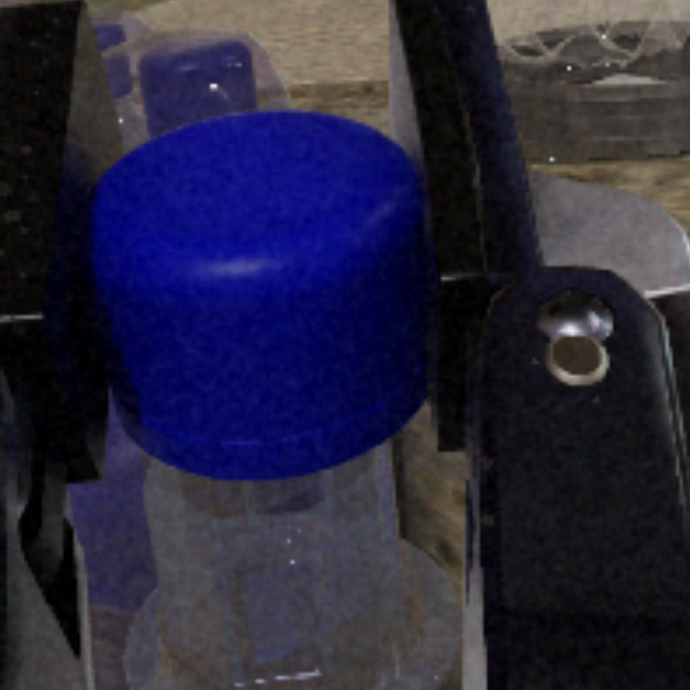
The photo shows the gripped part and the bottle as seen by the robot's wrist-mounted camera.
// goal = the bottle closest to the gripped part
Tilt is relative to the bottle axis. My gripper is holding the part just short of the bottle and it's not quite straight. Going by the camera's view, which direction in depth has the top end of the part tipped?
Toward the camera

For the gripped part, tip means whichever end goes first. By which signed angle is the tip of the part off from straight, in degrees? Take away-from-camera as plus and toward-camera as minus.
+10°

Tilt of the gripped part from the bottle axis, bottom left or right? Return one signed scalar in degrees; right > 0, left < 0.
1

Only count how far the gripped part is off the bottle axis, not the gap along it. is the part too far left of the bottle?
no

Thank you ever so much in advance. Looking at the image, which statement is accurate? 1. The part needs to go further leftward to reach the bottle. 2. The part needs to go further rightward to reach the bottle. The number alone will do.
1

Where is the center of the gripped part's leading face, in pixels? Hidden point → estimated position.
(276, 369)

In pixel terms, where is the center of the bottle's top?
(268, 451)

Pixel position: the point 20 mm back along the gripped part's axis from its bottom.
(247, 176)

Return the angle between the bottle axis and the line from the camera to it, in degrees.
59°

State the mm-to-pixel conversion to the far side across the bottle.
5.6

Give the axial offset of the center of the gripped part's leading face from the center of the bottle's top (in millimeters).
8.2 mm

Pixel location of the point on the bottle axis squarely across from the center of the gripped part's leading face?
(257, 372)

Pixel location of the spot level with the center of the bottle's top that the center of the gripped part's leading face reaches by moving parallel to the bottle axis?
(286, 449)

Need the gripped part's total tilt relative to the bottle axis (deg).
10°
